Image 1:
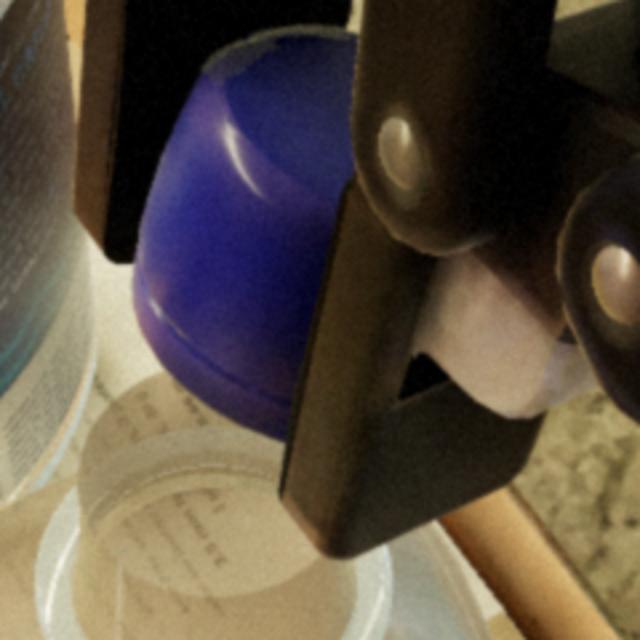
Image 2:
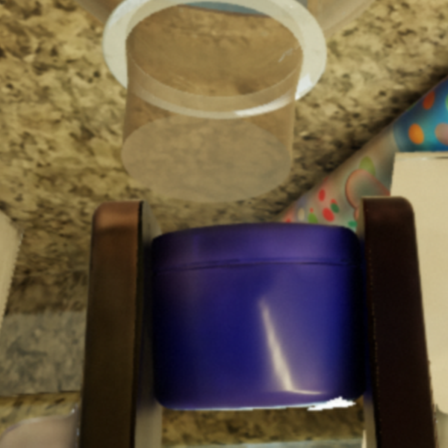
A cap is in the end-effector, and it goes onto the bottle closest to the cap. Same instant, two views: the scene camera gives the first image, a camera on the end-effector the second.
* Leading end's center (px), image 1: [299, 332]
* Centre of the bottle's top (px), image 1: [216, 475]
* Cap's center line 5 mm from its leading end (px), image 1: [316, 288]
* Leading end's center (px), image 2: [253, 237]
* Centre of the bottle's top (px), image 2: [205, 162]
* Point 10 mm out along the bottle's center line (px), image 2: [200, 229]
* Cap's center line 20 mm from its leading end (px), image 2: [260, 390]
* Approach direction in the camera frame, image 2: [0.04, -0.76, 0.65]
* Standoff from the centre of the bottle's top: 5.1 mm
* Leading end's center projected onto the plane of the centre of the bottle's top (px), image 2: [254, 205]
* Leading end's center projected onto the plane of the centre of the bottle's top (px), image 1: [296, 366]
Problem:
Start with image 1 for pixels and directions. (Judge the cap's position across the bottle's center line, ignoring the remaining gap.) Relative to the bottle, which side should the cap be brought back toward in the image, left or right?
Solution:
Left
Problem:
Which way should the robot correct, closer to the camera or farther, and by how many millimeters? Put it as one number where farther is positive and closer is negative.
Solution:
-11.5 mm
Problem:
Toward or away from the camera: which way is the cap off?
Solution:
Away from the camera
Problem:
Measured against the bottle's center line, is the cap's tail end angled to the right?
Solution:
Yes
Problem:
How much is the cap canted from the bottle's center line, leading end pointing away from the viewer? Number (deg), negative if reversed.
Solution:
-14
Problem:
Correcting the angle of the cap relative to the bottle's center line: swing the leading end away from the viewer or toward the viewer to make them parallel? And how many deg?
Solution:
Away, 14 degrees
